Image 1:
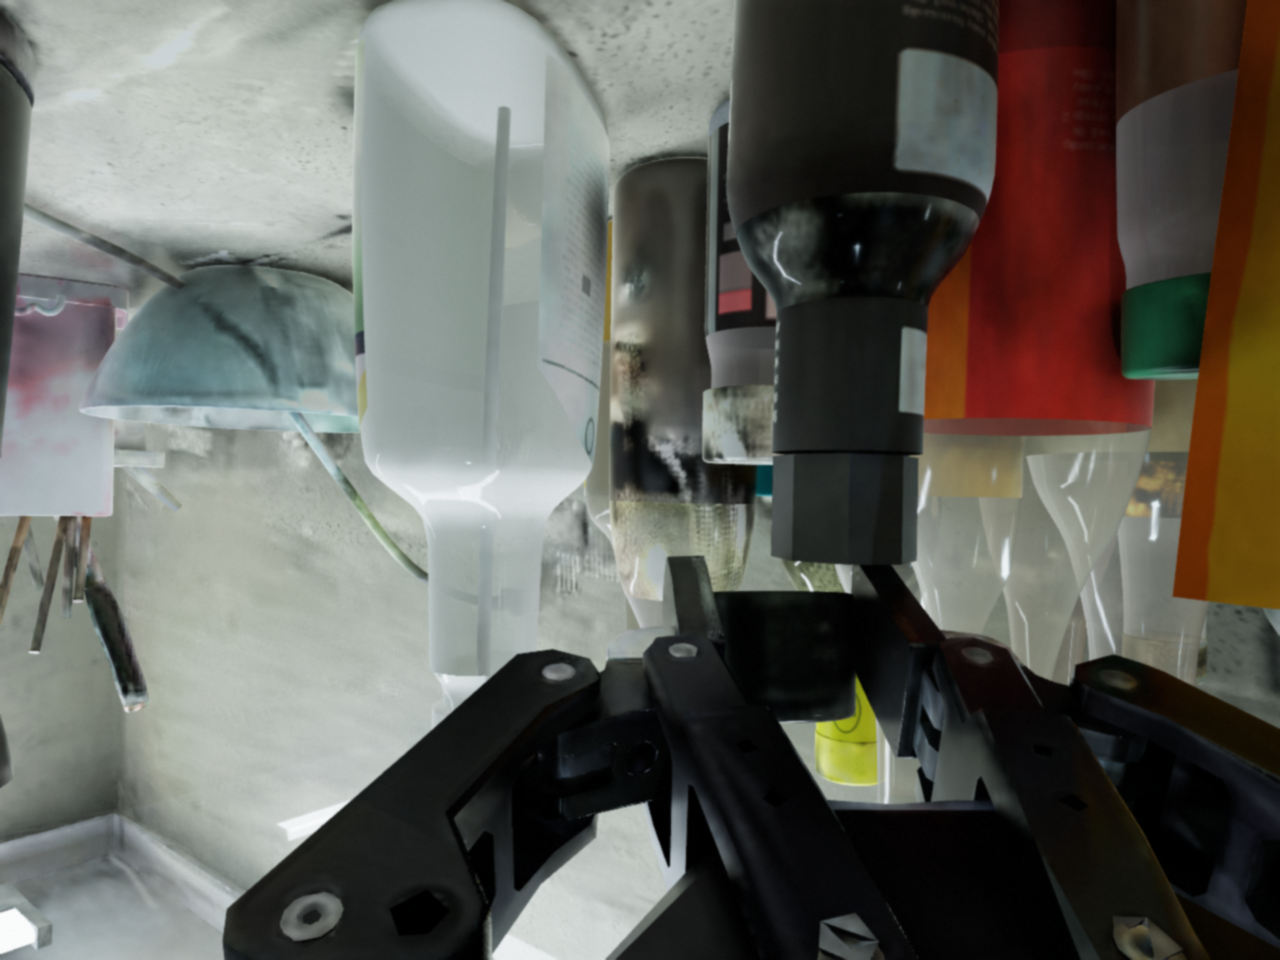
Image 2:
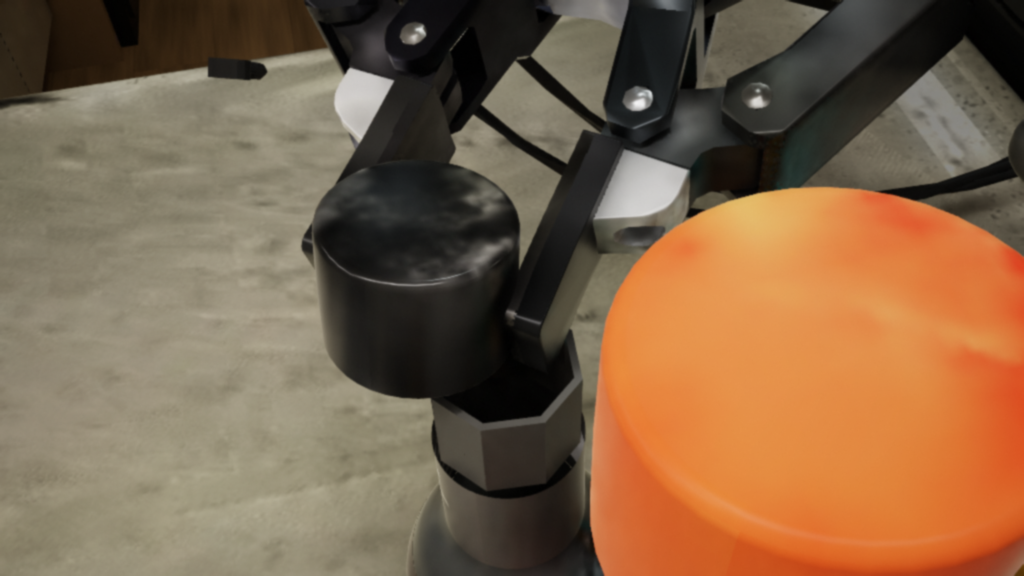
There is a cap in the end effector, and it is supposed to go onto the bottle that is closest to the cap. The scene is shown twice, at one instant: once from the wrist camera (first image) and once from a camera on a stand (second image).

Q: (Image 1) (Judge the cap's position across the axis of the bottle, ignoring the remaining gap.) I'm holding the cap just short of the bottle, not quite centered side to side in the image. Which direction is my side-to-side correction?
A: Rightward.

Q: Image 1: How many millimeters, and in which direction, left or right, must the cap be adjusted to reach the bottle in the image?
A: 14.2 mm, right

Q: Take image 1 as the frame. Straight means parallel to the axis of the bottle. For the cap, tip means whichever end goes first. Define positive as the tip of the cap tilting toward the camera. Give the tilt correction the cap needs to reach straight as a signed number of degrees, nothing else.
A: 9

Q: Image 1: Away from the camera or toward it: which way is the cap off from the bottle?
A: away

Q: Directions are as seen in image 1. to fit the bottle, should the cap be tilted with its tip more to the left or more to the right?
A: right

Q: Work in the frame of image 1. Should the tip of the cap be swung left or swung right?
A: It should be swung right.
